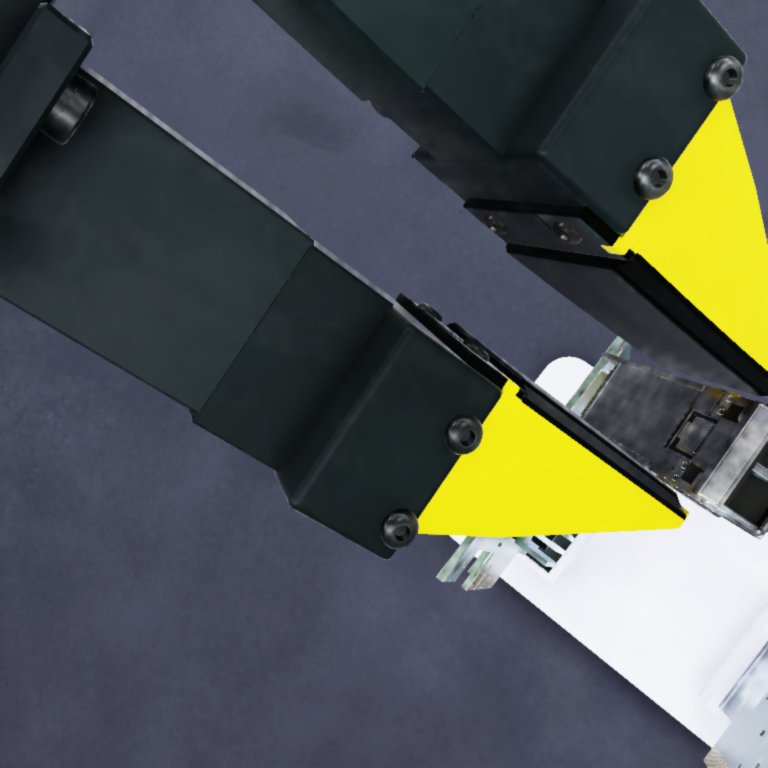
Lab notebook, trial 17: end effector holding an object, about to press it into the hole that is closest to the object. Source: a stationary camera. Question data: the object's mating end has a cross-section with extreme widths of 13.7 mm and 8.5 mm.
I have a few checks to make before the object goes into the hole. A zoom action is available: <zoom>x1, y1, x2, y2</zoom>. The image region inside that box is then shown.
<zoom>430, 180, 760, 510</zoom>
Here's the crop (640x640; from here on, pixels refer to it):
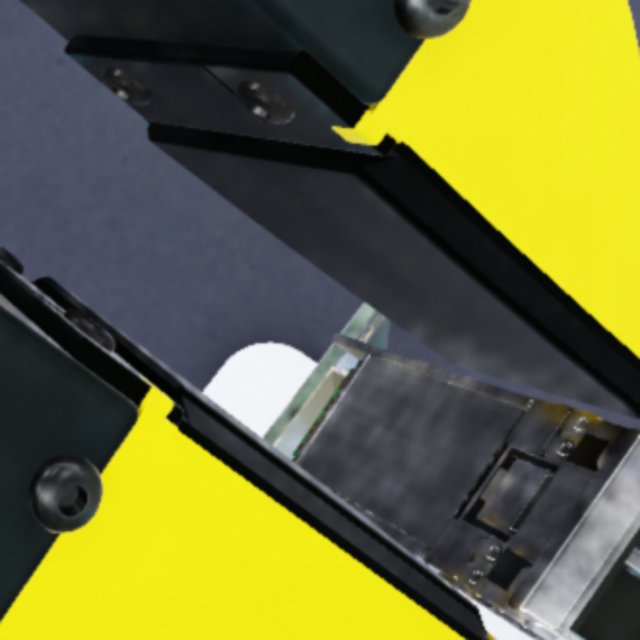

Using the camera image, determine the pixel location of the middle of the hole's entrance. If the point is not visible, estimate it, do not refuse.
(331, 451)

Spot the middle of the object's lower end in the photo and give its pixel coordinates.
(327, 417)

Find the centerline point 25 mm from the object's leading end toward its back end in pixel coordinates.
(438, 469)

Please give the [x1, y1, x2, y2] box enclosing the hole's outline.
[249, 369, 414, 536]

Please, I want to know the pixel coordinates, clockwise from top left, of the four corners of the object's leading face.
(333, 329), (406, 379), (321, 504), (248, 455)

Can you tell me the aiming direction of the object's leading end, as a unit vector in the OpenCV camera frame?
[-0.11, -0.15, 0.98]

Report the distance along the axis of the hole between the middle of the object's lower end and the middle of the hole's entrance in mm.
Can't tell exactly when looking along the axis: about 4 to 23 mm. A side view would settle it.

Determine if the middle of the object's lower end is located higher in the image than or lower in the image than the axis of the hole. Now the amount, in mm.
0 mm

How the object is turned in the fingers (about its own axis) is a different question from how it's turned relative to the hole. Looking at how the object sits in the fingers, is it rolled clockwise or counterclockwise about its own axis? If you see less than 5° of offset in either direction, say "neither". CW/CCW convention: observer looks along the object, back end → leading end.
neither

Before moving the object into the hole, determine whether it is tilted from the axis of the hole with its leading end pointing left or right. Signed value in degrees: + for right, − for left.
-19

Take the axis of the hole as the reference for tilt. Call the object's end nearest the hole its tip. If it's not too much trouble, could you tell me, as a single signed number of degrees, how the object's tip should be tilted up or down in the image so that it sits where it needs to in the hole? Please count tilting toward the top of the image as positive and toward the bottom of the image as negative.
-20°

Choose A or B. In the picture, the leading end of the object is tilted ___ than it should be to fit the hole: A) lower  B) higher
B
